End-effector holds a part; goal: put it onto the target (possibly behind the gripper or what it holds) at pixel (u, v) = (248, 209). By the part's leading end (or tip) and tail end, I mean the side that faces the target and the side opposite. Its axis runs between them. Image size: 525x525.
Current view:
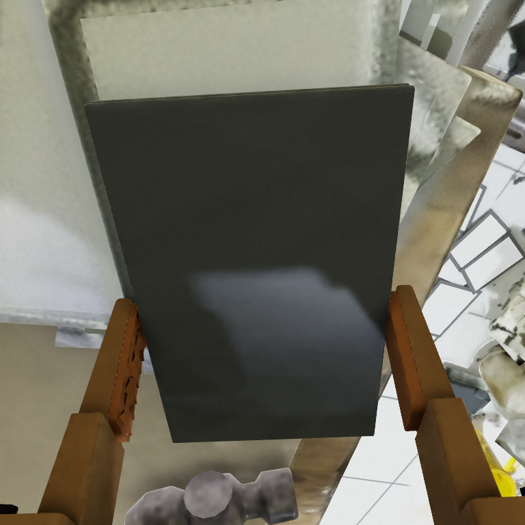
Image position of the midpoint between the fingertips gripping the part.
[264, 309]
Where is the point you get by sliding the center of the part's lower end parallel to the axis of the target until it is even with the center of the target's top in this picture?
[252, 253]
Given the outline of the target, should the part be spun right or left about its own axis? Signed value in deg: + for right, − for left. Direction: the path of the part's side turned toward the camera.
-0.2
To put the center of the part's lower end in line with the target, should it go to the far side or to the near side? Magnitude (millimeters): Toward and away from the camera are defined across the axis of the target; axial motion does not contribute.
15.3 mm to the near side
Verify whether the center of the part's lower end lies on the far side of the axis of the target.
yes
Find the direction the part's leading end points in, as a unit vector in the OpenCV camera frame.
[0.00, -0.59, 0.81]
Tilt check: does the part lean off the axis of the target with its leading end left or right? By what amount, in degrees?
7.7 deg right
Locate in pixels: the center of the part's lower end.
[263, 303]
